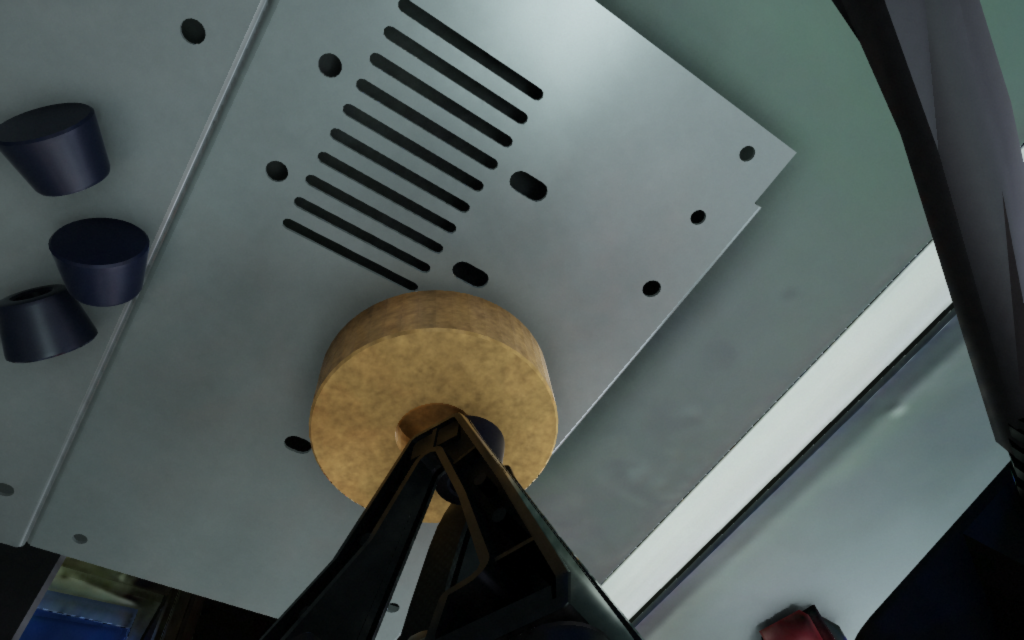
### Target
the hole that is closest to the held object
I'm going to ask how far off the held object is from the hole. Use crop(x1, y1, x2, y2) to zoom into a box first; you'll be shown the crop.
crop(350, 310, 560, 520)
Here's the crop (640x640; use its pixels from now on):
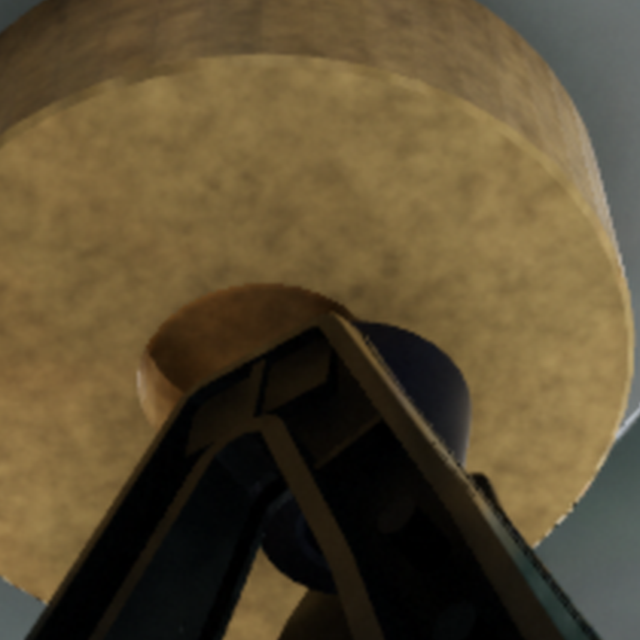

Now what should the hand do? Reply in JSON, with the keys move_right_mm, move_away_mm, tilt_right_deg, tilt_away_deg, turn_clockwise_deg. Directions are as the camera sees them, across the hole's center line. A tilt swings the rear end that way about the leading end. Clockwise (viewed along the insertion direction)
{"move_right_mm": -6.9, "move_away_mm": 2.7, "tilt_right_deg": 1, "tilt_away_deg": -1, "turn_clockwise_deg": 0}
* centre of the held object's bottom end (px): (351, 410)
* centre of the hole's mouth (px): (262, 382)
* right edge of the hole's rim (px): (384, 376)
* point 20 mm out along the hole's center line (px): (262, 562)
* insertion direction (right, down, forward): [-0.10, -0.50, 0.86]
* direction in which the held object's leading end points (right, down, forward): [-0.08, -0.52, 0.85]
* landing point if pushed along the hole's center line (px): (348, 352)
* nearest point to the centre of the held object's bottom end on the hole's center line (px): (262, 441)
